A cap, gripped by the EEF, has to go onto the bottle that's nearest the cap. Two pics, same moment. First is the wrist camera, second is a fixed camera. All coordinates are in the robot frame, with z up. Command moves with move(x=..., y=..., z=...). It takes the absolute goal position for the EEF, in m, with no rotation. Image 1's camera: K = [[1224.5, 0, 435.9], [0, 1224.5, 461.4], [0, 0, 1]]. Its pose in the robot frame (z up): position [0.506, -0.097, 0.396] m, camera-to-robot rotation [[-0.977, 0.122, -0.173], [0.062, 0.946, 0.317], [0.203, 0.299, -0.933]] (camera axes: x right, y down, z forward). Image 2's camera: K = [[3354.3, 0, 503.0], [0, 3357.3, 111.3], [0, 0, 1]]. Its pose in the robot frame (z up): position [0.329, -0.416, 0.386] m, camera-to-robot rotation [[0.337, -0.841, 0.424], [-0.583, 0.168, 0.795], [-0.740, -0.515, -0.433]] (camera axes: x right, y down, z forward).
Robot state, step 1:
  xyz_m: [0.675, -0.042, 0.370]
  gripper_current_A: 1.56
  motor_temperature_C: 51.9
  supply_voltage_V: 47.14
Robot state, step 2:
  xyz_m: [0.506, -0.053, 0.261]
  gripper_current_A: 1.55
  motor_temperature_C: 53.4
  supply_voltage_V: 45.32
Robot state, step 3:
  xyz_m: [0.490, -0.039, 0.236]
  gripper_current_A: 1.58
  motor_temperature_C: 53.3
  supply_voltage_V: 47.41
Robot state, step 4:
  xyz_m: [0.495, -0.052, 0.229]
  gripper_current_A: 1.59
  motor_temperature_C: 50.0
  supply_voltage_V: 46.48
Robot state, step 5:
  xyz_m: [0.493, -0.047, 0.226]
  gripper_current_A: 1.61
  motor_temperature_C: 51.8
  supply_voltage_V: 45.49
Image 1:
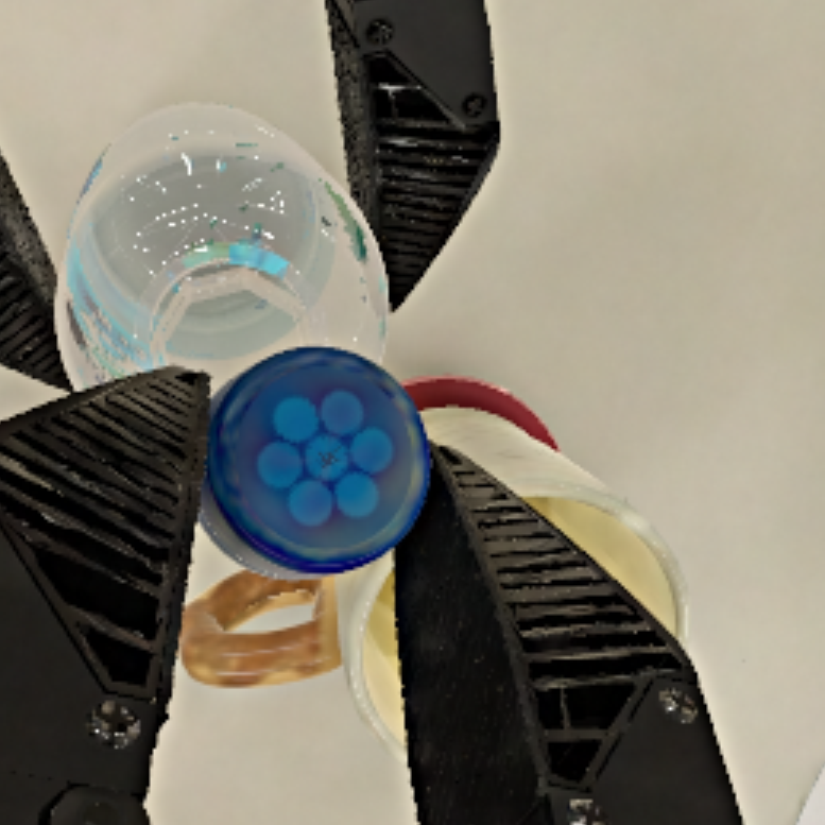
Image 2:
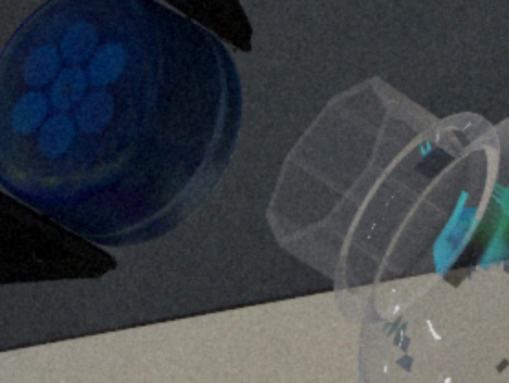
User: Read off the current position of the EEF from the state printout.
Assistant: [0.493, -0.047, 0.226]
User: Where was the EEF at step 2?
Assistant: [0.506, -0.053, 0.261]
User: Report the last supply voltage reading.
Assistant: 45.49 V
